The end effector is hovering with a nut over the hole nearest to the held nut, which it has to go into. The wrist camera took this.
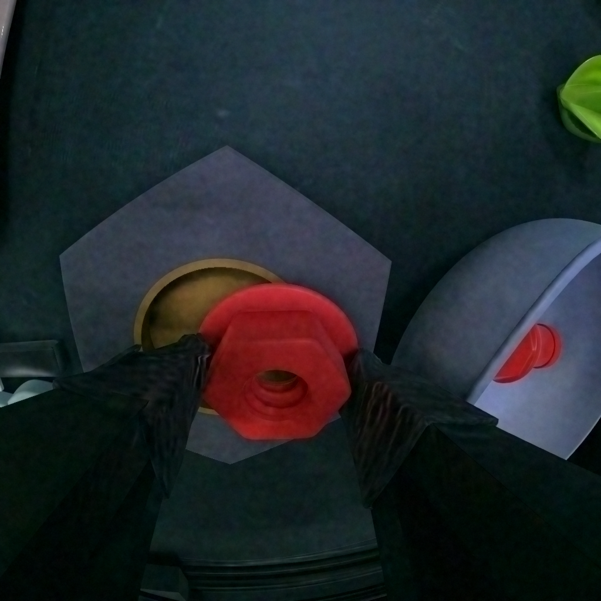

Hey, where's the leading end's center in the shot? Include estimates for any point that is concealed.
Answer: [276, 357]
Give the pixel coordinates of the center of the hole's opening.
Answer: [222, 348]
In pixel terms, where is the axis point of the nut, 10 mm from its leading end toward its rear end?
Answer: [276, 387]
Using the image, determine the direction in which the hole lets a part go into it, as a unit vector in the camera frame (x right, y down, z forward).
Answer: [-0.19, -0.39, 0.90]
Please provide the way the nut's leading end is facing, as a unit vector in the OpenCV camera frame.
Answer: [-0.05, -0.42, 0.91]
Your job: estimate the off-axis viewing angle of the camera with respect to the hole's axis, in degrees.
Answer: 32°
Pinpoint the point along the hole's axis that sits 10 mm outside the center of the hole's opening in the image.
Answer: [221, 374]
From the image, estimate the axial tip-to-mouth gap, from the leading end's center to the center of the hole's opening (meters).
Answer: 0.0055 m
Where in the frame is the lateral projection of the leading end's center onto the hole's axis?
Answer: [221, 361]
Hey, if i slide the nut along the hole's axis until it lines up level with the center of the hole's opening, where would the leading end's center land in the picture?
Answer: [273, 344]
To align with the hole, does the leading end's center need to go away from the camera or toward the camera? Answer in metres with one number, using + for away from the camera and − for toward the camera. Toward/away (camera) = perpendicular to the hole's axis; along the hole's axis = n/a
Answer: 0.0002
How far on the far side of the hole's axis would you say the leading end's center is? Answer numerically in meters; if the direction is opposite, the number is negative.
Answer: -0.0002
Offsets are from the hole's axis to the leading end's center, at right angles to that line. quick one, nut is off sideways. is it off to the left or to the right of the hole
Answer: to the right
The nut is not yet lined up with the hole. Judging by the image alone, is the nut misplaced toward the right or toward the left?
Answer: Toward the right
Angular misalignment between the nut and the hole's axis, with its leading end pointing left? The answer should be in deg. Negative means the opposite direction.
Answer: -8
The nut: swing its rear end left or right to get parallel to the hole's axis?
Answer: right
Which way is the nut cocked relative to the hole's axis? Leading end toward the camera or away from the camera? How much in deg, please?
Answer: toward, 2°
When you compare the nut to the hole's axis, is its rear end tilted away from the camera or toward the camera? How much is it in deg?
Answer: away, 2°
